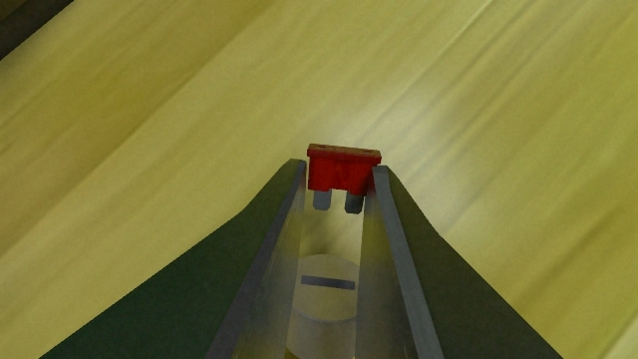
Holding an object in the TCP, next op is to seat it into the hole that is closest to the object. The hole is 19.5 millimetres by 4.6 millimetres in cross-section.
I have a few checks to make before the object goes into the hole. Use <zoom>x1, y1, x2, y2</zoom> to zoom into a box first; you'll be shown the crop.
<zoom>190, 99, 450, 359</zoom>
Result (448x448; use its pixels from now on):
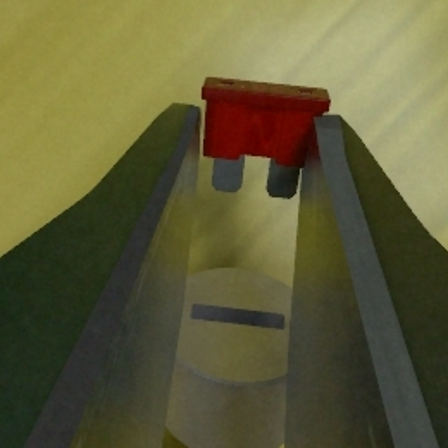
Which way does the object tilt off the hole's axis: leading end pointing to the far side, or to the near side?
Far side
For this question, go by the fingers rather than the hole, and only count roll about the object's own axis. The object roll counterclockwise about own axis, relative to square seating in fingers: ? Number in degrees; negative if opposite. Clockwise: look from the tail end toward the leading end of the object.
0
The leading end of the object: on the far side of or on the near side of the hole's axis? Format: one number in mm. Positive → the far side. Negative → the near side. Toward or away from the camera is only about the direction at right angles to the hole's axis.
-6.1
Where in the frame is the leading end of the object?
x=253, y=194
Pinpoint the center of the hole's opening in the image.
x=237, y=316
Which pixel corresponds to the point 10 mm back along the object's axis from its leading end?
x=259, y=142
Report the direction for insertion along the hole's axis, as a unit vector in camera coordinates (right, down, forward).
[-0.09, 0.93, 0.36]
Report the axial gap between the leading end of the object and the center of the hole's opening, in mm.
31.8 mm
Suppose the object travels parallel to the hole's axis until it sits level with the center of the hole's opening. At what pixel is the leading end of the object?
x=235, y=338
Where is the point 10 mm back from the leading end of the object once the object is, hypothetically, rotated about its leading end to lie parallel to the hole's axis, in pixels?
x=259, y=140
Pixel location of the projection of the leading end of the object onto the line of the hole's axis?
x=254, y=178
